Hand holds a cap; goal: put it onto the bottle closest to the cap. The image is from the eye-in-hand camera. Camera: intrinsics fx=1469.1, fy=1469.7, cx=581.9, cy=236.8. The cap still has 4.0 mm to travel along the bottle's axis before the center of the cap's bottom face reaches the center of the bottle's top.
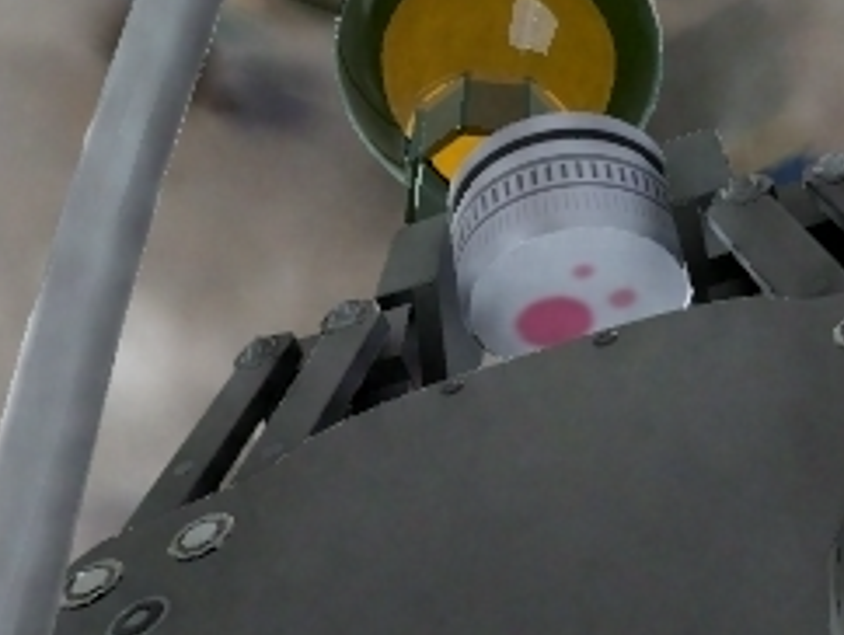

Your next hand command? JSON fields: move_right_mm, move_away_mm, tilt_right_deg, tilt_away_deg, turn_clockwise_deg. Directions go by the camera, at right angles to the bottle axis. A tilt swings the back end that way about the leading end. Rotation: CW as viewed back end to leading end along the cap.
{"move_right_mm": -9.3, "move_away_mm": 3.9, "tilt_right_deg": -8, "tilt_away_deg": -11, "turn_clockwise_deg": 0}

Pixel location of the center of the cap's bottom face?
[560, 196]

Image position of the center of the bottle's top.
[489, 200]

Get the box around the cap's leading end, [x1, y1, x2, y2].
[448, 112, 671, 272]

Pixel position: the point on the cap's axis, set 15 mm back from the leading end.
[575, 282]

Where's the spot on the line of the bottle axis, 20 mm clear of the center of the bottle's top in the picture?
[481, 290]

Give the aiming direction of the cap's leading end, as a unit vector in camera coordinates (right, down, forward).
[-0.13, -0.72, 0.68]

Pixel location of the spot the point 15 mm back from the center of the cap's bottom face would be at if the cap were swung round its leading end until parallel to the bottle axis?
[559, 264]

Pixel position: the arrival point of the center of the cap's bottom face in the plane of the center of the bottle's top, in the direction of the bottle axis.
[560, 179]
